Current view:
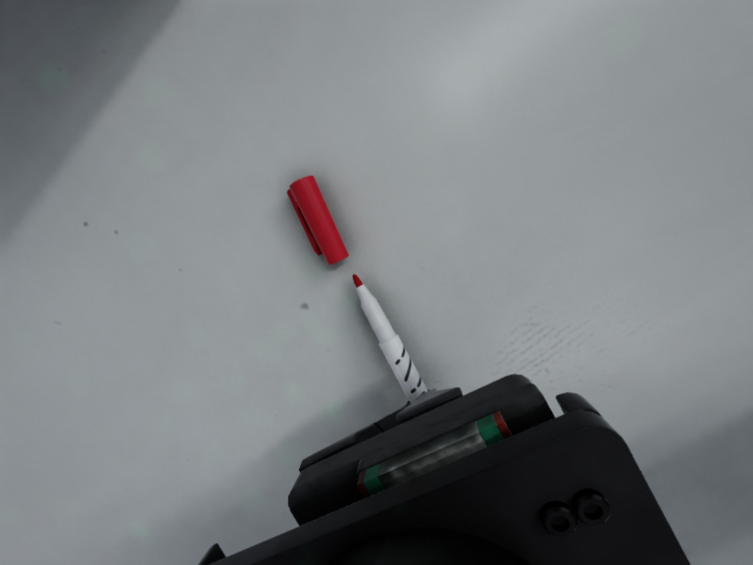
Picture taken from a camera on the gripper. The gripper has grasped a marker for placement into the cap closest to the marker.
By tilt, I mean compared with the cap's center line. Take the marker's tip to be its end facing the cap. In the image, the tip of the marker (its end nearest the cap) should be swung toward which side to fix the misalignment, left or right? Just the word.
right
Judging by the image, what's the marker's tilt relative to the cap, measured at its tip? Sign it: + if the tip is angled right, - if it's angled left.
-3°
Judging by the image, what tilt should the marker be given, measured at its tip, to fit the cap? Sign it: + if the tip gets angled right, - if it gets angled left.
3°
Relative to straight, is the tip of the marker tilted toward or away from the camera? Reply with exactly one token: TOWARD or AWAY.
AWAY
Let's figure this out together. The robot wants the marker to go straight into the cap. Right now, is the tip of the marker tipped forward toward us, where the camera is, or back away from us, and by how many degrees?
Back away from us, 13 degrees.
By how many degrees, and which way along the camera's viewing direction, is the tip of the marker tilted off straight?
13° away from the camera
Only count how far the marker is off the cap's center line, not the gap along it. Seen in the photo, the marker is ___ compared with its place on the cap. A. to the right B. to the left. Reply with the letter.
A
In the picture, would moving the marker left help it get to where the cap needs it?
Yes
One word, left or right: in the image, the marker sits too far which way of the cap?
right
